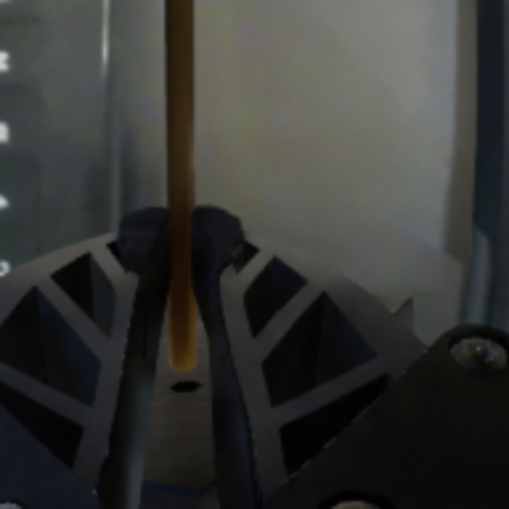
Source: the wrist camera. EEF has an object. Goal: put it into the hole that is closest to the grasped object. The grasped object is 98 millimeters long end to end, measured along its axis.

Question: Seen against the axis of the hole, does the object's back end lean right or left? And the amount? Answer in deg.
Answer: right, 5 degrees

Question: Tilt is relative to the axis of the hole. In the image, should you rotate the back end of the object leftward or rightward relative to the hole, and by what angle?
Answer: Leftward, 5°

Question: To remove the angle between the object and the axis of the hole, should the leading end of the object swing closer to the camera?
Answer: yes

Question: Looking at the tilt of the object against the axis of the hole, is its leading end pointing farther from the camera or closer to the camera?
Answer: farther

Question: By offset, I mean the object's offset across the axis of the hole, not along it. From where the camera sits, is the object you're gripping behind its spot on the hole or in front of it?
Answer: Behind

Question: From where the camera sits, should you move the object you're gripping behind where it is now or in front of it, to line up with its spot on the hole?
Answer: In front

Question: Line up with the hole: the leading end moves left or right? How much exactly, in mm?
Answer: 0 mm
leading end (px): x=182, y=365
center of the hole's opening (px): x=185, y=386
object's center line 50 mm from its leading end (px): x=180, y=91
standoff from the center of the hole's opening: 3 mm
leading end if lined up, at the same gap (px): x=183, y=369
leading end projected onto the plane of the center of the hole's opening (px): x=184, y=382
